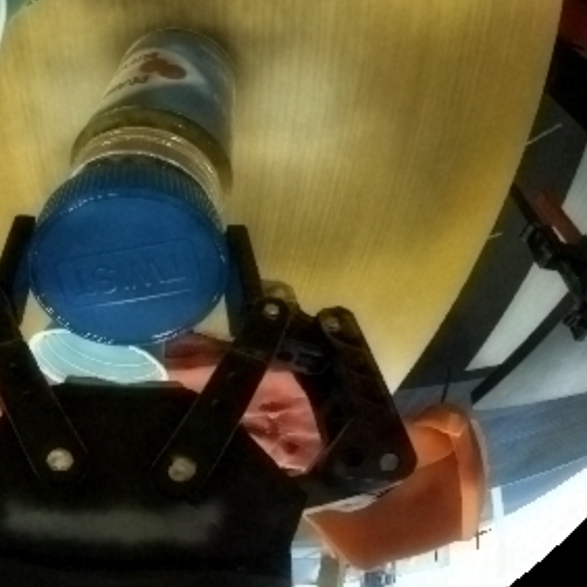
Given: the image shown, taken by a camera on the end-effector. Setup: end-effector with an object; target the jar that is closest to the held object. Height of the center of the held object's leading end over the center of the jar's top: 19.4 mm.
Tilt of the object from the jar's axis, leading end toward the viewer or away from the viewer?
away
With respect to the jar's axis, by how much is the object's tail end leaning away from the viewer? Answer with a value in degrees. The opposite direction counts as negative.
-16
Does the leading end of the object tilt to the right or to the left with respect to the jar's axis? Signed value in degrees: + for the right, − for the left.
-8
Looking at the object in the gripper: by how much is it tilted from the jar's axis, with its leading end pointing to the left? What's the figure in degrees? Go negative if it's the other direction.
8
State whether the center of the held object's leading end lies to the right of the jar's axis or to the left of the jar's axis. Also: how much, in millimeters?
right, 0.6 mm
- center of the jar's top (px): (138, 212)
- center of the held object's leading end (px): (128, 247)
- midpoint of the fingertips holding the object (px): (129, 226)
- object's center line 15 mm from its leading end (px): (127, 270)
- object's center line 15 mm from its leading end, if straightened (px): (119, 276)
